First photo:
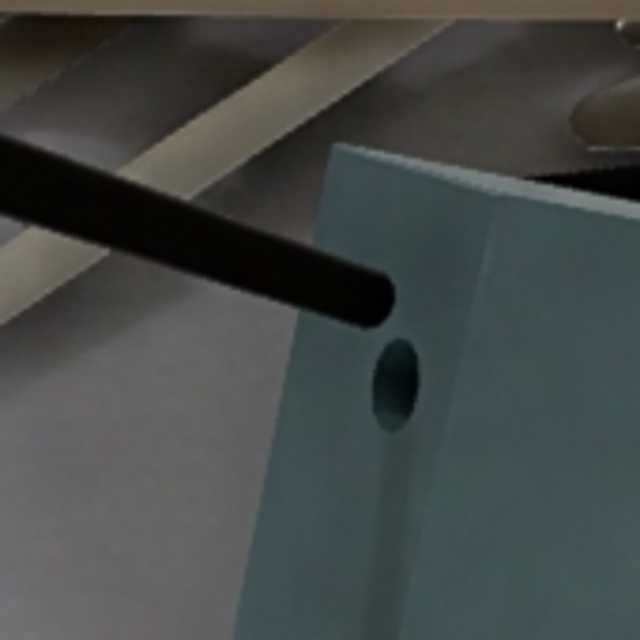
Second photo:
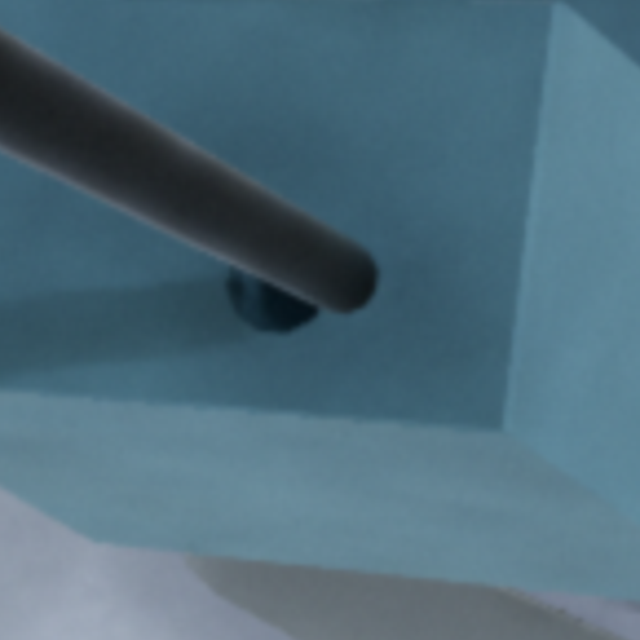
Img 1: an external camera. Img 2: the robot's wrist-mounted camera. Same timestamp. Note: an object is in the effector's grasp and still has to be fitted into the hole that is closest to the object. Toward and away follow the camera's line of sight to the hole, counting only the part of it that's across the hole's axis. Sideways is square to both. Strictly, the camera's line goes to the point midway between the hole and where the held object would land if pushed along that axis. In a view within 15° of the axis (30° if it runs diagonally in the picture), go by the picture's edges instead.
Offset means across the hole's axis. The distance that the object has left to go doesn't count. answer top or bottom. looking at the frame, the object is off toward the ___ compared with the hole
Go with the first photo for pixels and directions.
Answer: top
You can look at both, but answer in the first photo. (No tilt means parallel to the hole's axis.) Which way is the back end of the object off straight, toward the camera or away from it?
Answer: Toward the camera, by 9°.
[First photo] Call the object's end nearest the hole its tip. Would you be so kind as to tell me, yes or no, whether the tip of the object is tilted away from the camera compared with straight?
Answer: Yes
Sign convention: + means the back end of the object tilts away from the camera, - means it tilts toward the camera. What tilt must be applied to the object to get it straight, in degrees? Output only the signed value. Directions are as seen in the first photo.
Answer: +9
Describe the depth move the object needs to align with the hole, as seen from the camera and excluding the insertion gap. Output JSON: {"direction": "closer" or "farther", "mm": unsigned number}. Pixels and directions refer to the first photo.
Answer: {"direction": "farther", "mm": 1.7}
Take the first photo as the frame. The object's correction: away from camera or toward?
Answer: Away from the camera.
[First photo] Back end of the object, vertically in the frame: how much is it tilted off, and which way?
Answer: 8°, up
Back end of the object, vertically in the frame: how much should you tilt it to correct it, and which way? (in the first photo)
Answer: 8°, down
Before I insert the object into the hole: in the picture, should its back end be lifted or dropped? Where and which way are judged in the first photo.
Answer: Dropped
